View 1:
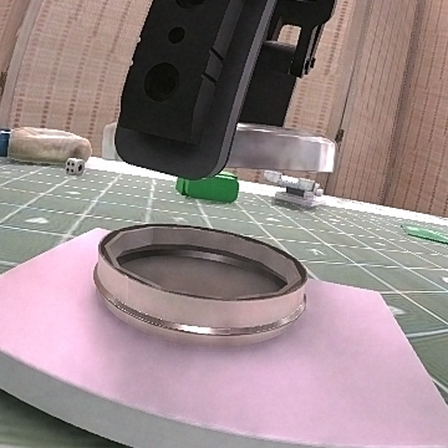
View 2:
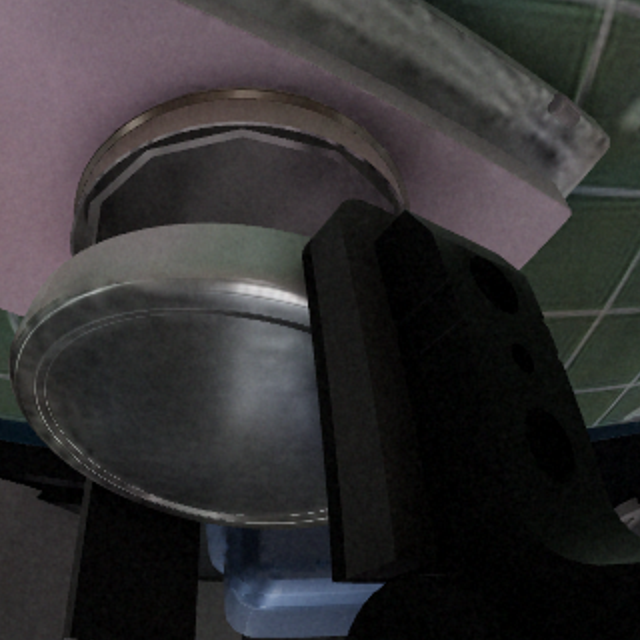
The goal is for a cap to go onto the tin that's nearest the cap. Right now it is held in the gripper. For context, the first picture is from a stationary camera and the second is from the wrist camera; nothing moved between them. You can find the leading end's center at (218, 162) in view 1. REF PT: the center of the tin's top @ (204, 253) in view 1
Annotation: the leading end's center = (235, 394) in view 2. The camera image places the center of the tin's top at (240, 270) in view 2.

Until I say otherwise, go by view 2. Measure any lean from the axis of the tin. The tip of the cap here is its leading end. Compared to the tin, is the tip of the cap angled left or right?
Right.
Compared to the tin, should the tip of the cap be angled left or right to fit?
Left.
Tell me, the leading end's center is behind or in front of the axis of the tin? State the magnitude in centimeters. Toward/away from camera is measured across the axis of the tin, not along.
0.06 cm in front
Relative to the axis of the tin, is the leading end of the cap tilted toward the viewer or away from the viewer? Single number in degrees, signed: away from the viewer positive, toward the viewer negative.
3
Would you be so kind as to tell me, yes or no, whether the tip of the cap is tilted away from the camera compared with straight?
Yes
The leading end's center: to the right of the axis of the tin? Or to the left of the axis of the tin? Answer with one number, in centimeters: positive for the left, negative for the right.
0.03
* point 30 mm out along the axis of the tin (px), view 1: (221, 153)
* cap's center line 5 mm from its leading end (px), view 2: (230, 421)
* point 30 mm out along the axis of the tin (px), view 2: (236, 412)
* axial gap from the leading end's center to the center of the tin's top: 2.71 cm
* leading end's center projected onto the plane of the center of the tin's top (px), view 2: (239, 268)
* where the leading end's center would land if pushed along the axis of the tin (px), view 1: (202, 252)
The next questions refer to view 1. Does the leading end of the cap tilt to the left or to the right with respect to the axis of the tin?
right
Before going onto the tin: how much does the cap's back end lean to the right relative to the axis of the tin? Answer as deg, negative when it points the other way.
-7
